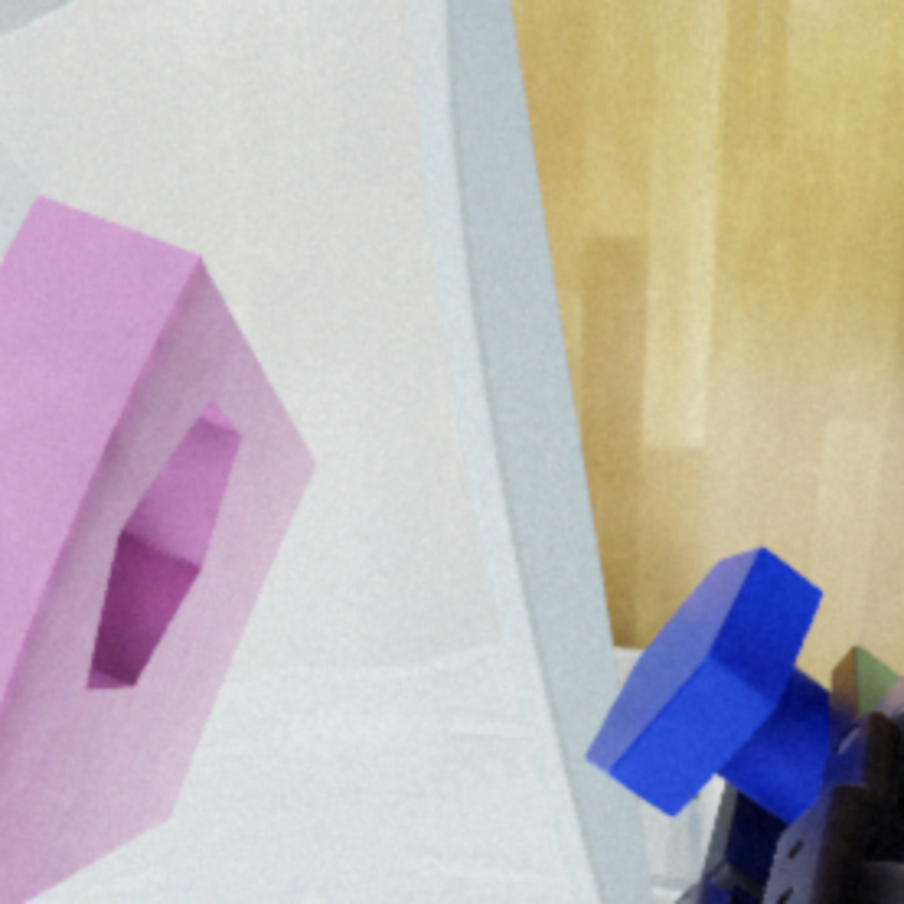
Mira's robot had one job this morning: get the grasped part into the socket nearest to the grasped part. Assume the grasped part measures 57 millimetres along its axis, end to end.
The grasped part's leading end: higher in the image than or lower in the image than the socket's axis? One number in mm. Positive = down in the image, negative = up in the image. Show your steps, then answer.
Leading end at (668, 657), socket at (167, 552)
Gap along the axis ≈ 78.8 mm
Pushed straight in, it lands at (228, 467)
Its miss has a component of 102.6 px up in the image
Scale that way ≈ 6.41 px/mm
Offset = 102.6 / 6.41 = 16.0 mm
Final answer: -16.0
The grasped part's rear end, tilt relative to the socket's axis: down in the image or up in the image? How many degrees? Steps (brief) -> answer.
Leading end at (668, 657)
30 mm back along its center line: (807, 757)
If it were straight, that would be at (825, 726)
The difference has a component of 36.1 px down in the image
At about 5.84 px/mm, that's 36.1 / 5.84 = 6.2 mm
Its rear end leans asin(6.2 / 30) = 12° that way, so its leading end points up in the image
Final answer: Down, 12°
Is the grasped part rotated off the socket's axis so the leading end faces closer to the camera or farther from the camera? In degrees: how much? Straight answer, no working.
0°
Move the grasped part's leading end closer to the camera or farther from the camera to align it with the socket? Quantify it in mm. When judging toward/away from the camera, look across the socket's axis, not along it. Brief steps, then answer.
Leading end at (668, 657), socket at (167, 552)
Gap along the axis ≈ 78.8 mm
Pushed straight in, it lands at (228, 467)
Its miss has a component of 22.7 px farther from the camera
Scale that way ≈ 1.6 px/mm
Offset = 22.7 / 1.6 = 14.2 mm
Final answer: Closer, 14.2 mm
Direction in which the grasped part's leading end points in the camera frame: [-0.81, -0.57, -0.15]
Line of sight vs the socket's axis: 75°
